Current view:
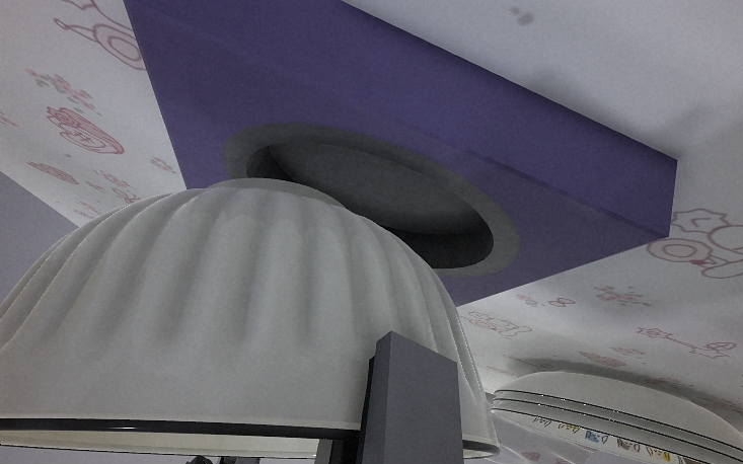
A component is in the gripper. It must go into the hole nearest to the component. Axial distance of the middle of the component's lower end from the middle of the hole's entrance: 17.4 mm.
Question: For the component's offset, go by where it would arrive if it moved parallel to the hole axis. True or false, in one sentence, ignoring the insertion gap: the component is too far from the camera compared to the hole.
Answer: False, it is not too far from the camera.
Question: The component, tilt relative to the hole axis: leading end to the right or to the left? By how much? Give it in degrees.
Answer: left, 13.8 degrees
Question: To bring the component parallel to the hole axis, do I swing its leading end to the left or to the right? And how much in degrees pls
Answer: right, 13.8 degrees
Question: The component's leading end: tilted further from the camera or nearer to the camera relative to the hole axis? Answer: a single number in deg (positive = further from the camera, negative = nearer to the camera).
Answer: 9.4
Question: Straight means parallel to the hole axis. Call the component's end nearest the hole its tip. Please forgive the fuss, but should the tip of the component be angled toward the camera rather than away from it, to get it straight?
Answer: Yes
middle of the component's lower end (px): (275, 220)
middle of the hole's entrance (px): (367, 217)
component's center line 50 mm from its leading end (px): (251, 396)
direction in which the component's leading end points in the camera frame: [0.02, -0.90, 0.43]
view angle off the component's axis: 62.9 degrees
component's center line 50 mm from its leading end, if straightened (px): (204, 389)
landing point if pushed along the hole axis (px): (296, 171)
